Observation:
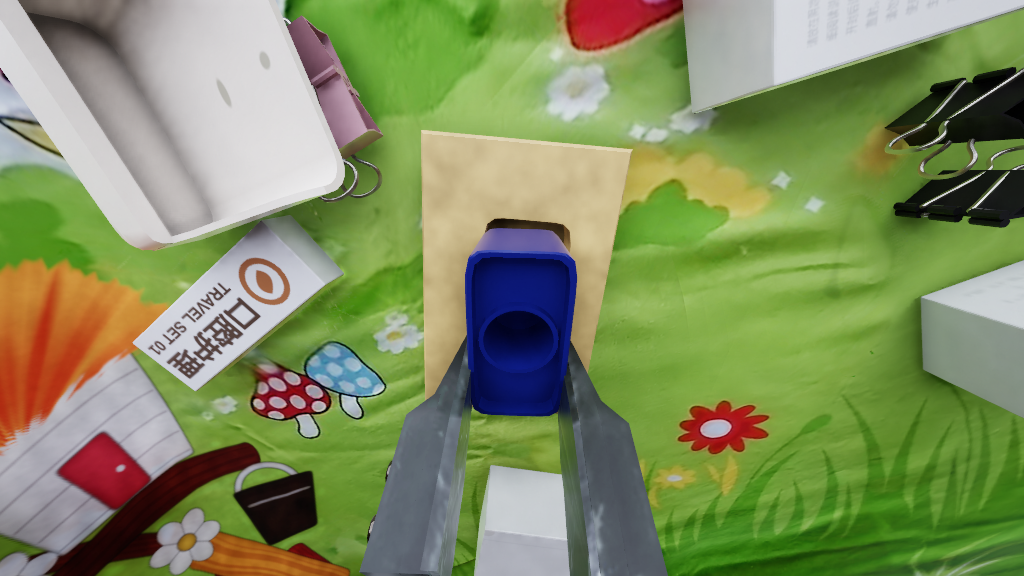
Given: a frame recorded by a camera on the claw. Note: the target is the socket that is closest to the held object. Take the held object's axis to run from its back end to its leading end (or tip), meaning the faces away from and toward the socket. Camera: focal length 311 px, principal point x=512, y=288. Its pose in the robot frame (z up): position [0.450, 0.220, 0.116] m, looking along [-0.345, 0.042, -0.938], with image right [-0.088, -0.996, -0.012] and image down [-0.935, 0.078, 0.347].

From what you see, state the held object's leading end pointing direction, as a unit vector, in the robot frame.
[0.08, -0.02, -1.00]
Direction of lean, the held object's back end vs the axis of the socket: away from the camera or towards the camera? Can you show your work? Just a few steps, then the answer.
If it were straight, the held object would be seen about 22° from end-on
It's seen about 27° from end-on
Its back end leans 27 - 22 = 5° away from the camera, so its leading end points towards the camera
So: away
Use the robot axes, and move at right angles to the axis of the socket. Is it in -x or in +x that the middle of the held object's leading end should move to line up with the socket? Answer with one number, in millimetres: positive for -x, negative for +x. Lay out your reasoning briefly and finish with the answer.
Move right ≈ 0.9 mm, along [-0.05, -1.00, 0.00]
Move away from the camera ≈ 0.3 mm, along [-1.00, 0.05, 0.00]
x: 0.9 × -0.05 + 0.3 × -1.0 = -0.3 mm
So: 0.3
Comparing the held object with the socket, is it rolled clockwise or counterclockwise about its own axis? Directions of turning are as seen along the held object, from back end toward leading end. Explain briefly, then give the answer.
Across its leading end, its midline runs from x=481, y=298 to x=555, y=300
Matched to the socket, that would run from x=481, y=296 to x=555, y=302
So it's rolled about 3° counterclockwise
So: counterclockwise
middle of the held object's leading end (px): x=518, y=299
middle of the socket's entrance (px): x=521, y=298
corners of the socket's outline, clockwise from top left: x=483, y=216, x=574, y=224, x=552, y=366, x=476, y=360
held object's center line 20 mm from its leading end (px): x=518, y=334
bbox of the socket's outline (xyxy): [476, 216, 574, 366]
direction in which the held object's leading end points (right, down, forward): [0.02, -0.42, 0.91]
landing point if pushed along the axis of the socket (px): x=518, y=297
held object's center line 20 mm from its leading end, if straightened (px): x=519, y=328
